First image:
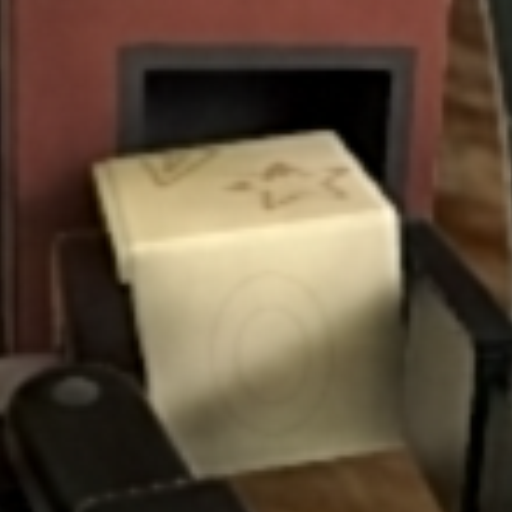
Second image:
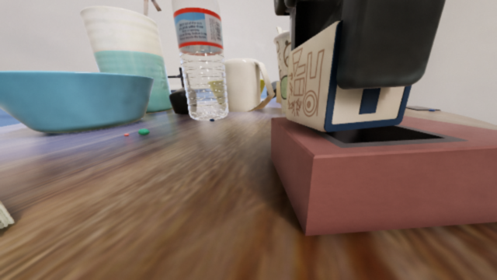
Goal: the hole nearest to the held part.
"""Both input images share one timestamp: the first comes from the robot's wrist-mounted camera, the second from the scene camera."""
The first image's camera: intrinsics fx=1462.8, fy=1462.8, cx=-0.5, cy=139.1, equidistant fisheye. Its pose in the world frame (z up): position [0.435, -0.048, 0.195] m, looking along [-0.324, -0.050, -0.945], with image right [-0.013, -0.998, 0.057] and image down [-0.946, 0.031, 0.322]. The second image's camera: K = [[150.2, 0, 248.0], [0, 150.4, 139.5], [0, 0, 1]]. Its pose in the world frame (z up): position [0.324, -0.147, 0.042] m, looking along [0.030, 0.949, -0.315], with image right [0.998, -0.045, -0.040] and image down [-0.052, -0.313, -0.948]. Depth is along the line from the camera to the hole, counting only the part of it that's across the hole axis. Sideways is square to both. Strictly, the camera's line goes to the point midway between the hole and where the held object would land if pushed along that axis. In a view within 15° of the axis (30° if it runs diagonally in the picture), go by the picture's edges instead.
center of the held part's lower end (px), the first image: [226, 251]
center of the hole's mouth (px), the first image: [265, 187]
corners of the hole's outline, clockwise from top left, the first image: [143, 69], [392, 63], [374, 295], [138, 307]
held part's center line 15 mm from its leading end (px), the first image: [248, 302]
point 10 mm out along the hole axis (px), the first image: [283, 216]
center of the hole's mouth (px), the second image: [357, 127]
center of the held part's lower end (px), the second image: [332, 121]
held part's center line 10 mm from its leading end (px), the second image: [334, 97]
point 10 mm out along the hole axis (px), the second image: [362, 102]
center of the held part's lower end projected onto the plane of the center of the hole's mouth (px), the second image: [331, 126]
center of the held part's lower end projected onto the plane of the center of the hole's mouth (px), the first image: [223, 245]

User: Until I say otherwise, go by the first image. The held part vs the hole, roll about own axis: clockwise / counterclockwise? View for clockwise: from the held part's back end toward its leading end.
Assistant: counterclockwise

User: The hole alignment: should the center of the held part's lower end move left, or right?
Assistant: right

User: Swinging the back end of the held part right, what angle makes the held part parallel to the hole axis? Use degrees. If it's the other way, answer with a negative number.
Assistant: 2

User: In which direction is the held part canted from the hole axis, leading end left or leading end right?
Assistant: right

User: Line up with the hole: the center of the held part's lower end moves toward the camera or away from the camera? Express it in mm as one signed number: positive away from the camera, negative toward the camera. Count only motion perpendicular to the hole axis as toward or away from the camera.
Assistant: -4.2

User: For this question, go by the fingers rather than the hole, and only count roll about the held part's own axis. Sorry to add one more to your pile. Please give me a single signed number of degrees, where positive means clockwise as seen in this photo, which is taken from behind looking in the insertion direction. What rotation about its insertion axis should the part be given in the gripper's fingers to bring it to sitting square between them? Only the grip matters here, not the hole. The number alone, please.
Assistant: 7

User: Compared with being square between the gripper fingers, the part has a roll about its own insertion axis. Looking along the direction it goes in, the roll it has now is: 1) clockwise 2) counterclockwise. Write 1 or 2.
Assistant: 2
